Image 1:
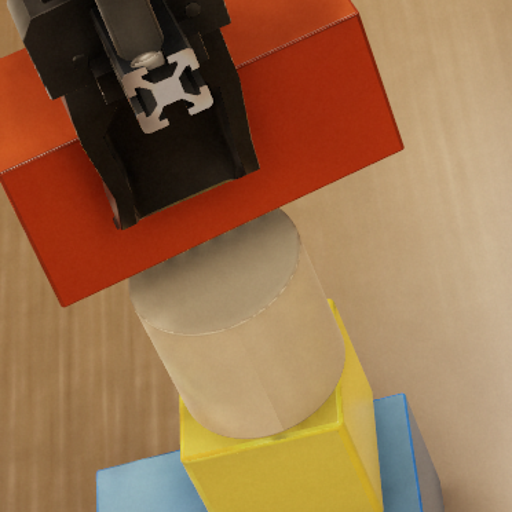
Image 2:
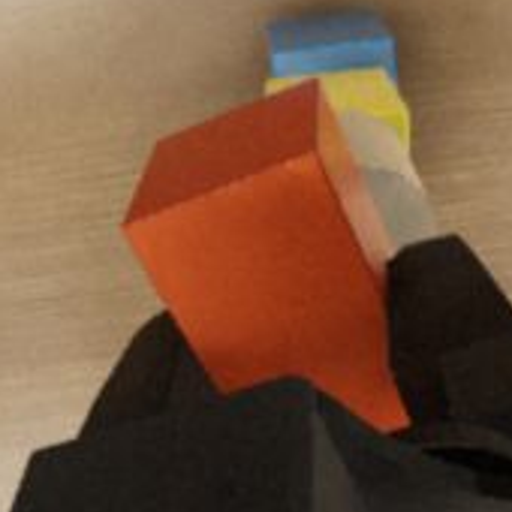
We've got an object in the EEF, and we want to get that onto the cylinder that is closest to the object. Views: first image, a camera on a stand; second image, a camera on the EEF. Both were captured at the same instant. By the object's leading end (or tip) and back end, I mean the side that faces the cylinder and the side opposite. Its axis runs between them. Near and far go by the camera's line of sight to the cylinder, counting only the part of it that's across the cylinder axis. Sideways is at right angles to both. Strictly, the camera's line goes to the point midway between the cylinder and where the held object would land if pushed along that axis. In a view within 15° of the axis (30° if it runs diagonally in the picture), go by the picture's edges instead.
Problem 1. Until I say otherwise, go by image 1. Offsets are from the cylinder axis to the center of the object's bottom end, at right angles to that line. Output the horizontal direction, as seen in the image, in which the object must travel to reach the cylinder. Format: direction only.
left

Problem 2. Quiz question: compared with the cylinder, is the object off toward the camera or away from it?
Away from it

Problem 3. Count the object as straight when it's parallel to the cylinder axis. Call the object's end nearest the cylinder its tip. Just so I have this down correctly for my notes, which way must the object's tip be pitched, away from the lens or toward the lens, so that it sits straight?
Away

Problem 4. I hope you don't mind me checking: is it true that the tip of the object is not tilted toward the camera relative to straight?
No
